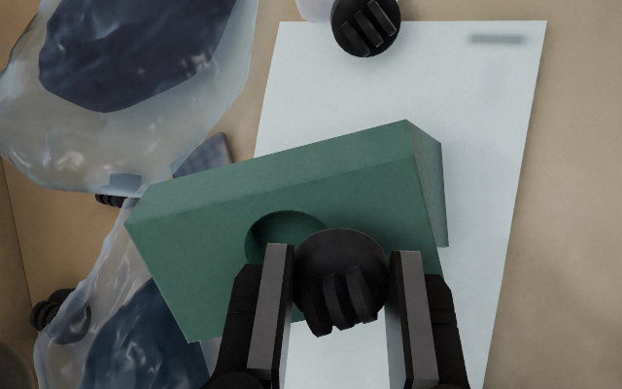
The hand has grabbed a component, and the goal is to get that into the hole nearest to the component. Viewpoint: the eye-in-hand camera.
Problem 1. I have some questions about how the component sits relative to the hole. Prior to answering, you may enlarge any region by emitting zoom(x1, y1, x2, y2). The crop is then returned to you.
zoom(160, 79, 470, 389)
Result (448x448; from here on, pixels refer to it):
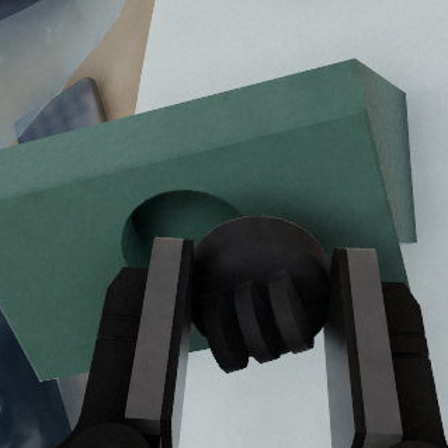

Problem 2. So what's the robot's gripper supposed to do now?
Move the component 14 mm to the left and 4 mm further from the camera. Then guide it straight in.

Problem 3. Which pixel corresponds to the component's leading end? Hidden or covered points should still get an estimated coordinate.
[258, 273]

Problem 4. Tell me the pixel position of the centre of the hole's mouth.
[188, 247]

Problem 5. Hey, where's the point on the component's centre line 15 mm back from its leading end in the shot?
[258, 326]

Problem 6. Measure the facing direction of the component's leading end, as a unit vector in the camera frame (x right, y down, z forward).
[0.05, -0.50, 0.87]

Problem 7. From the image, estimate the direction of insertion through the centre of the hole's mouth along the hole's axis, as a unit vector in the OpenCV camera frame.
[0.06, -0.49, 0.87]

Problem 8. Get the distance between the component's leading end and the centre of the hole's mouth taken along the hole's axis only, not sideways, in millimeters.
12 mm

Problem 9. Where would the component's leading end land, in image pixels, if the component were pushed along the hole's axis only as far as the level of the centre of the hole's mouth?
[259, 237]
